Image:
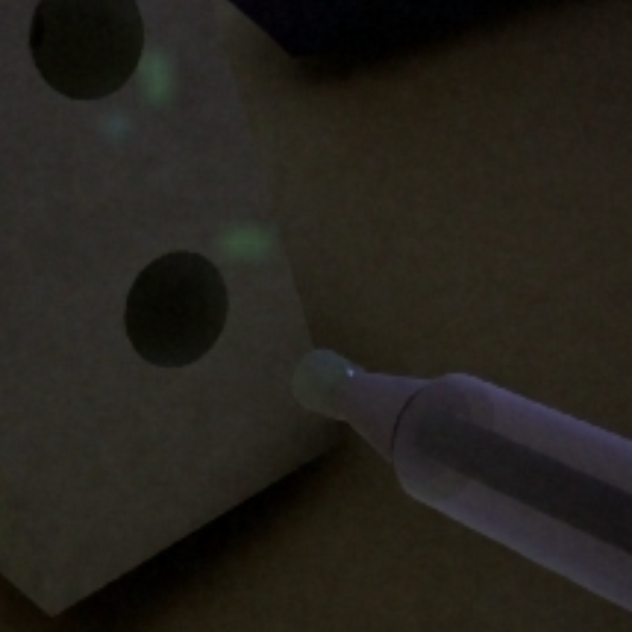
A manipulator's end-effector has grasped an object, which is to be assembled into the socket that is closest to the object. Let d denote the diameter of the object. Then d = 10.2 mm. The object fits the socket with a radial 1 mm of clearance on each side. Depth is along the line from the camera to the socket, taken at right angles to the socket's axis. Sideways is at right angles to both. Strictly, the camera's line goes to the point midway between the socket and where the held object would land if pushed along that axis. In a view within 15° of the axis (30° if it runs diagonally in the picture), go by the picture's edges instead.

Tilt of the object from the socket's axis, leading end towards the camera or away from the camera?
Towards
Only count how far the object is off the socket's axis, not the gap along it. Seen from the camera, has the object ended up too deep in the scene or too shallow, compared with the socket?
Too shallow
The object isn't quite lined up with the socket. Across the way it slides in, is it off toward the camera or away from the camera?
toward
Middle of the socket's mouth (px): (177, 309)
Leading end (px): (317, 378)
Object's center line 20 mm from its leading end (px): (481, 454)
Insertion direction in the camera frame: [-0.51, -0.17, 0.84]
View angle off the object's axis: 41.5 deg
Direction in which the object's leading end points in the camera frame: [-0.55, -0.21, 0.81]
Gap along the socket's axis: 30 mm
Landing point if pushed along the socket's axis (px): (144, 306)
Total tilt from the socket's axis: 3.4 deg
